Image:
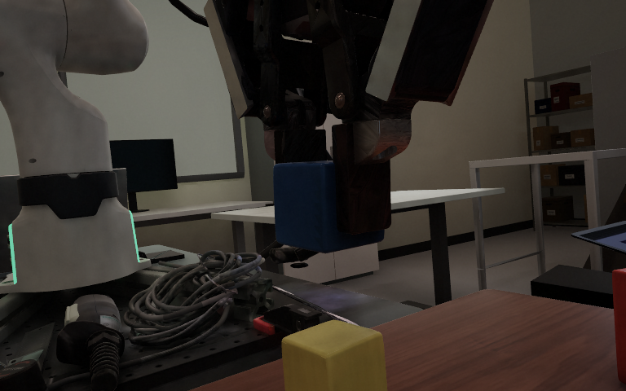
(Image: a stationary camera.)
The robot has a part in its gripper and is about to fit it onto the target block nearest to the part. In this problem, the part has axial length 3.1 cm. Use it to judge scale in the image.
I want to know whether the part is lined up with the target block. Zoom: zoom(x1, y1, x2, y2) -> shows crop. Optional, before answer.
zoom(190, 111, 470, 391)
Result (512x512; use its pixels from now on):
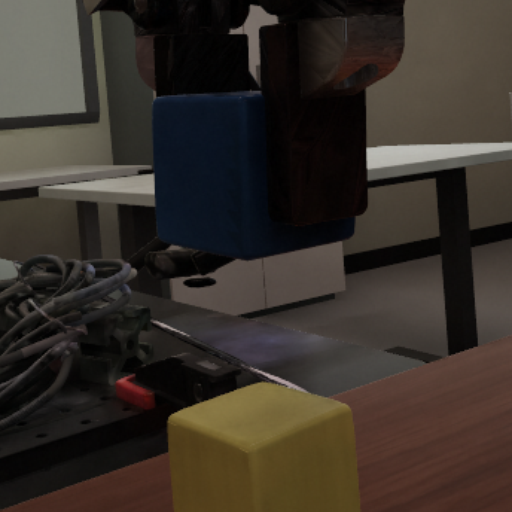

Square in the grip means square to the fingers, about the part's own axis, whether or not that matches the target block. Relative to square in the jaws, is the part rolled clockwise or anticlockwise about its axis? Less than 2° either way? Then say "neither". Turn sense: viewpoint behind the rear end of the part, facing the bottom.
neither

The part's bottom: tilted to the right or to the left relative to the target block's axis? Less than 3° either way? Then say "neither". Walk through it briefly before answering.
Bottom at (255, 241)
30 mm back along its center line: (250, 96)
If it were straight, that would be at (243, 97)
The difference has a component of 6.5 px to the right
At about 4.86 px/mm, that's 6.5 / 4.86 = 1.3 mm
Its rear end leans asin(1.3 / 30) = 2° that way, so its bottom points to the left
Answer: neither

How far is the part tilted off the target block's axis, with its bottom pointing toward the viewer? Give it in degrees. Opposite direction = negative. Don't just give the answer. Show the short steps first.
If it were straight, the part would be seen about 82° from end-on
It's seen about 79° from end-on
Its rear end leans 82 - 79 = 3° toward the viewer, so its bottom points away from the viewer
Answer: -3
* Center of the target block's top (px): (257, 408)
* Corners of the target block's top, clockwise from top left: (162, 413), (262, 378), (356, 403), (251, 445)
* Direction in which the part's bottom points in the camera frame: [0.04, 1.00, 0.09]
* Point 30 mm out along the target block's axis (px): (246, 268)

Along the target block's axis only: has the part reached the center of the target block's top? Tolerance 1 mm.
No
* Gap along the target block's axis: 35.8 mm
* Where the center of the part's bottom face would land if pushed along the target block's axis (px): (269, 410)
